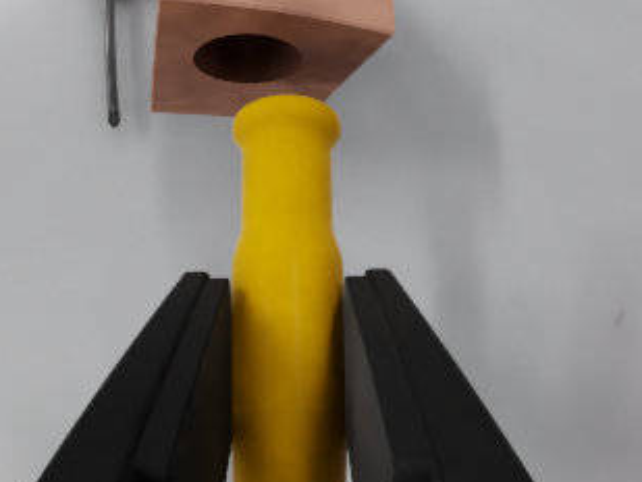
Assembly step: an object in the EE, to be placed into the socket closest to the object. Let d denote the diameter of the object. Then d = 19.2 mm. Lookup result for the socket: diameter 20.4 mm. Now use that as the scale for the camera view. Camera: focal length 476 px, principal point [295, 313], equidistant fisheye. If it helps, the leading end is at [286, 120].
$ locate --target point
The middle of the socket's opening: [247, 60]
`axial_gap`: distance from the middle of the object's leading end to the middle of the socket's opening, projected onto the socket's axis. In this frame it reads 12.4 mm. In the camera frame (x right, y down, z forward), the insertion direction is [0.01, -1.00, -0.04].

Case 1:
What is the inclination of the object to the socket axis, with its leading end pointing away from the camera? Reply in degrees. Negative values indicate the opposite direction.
10

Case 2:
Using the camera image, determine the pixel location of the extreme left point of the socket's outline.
[193, 61]

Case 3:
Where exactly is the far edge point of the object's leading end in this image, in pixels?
[284, 144]

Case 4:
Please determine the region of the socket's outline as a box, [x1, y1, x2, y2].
[193, 33, 302, 83]

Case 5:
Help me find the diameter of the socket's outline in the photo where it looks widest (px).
109 px

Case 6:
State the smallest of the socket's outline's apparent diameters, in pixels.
49 px

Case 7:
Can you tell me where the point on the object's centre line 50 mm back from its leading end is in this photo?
[288, 408]

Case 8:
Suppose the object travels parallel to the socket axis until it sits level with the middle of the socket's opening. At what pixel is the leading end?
[287, 60]

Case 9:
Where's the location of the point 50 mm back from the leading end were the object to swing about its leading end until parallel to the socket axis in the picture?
[285, 401]
